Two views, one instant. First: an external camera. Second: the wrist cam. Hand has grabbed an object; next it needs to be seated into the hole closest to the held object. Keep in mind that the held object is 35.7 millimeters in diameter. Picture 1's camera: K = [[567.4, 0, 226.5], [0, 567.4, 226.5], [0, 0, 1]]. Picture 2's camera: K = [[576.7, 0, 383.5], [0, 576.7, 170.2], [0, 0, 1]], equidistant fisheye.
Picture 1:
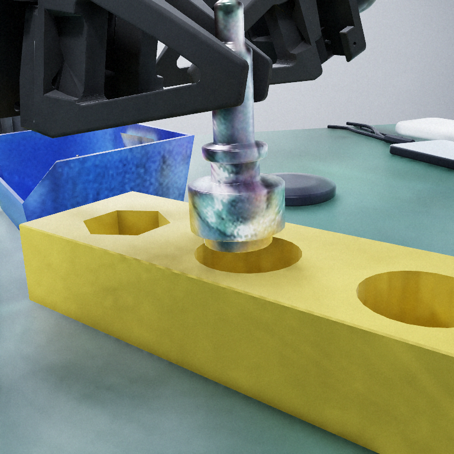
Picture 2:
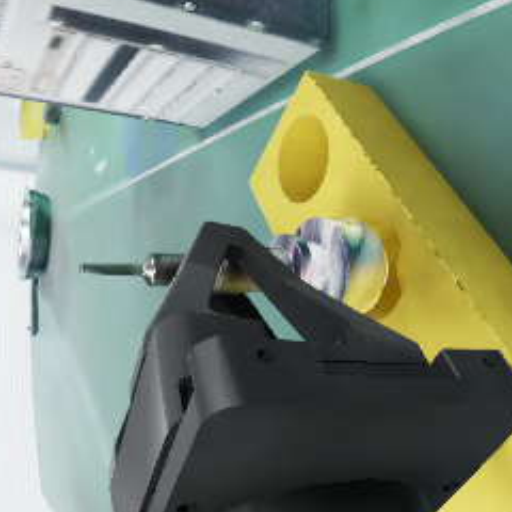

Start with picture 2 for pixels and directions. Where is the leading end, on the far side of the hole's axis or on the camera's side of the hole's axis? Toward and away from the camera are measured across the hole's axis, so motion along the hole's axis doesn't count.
camera's side
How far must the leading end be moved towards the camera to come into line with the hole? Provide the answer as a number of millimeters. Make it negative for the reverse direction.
-3.9
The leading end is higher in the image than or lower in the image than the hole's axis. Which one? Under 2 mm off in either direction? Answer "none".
none
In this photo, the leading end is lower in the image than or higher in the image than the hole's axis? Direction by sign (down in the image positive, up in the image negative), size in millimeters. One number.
-0.9
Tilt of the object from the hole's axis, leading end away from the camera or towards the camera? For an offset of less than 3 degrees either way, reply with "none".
none
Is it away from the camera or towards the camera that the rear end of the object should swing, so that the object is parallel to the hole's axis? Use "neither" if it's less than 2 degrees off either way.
neither
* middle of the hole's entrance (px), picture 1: (248, 252)
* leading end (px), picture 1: (238, 241)
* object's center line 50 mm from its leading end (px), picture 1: (232, 108)
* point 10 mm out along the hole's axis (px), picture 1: (247, 227)
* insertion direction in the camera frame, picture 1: [0.02, 0.95, 0.32]
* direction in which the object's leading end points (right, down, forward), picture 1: [0.05, 0.95, 0.29]
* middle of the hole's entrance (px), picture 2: (367, 268)
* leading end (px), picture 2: (364, 266)
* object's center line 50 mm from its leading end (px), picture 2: (249, 269)
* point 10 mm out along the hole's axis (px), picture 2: (347, 268)
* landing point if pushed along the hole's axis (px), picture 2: (374, 266)
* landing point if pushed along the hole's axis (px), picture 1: (238, 253)
